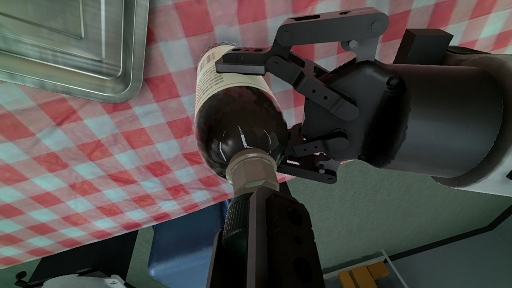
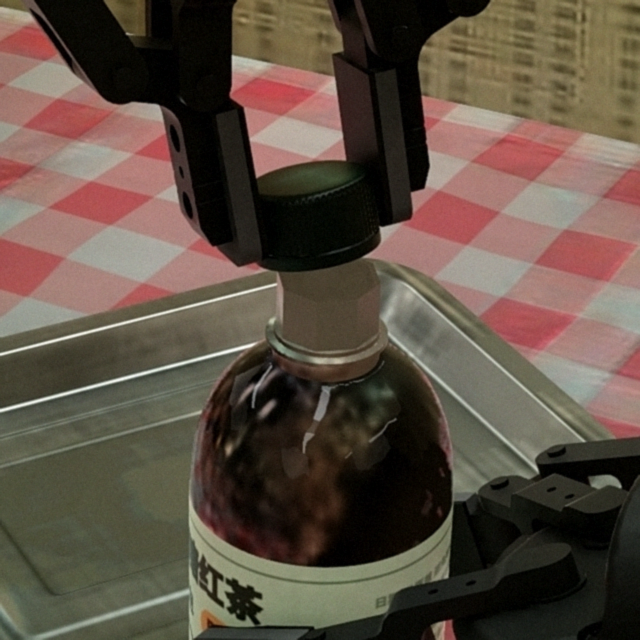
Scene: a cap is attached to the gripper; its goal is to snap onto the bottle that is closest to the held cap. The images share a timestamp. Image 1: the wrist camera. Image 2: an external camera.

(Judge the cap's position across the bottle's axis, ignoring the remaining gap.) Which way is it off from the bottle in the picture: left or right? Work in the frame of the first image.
Left
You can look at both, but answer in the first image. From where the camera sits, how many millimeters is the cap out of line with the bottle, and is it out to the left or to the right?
1.3 mm, to the left
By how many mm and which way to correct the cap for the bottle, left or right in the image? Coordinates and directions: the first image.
1.3 mm right
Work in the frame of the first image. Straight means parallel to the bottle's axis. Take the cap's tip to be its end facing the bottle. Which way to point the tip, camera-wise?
Toward the camera.
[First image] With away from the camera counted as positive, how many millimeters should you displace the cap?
-3.0 mm
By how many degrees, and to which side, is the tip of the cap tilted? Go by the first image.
15° to the right
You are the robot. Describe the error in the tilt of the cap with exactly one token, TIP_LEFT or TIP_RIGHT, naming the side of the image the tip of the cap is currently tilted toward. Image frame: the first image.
TIP_RIGHT
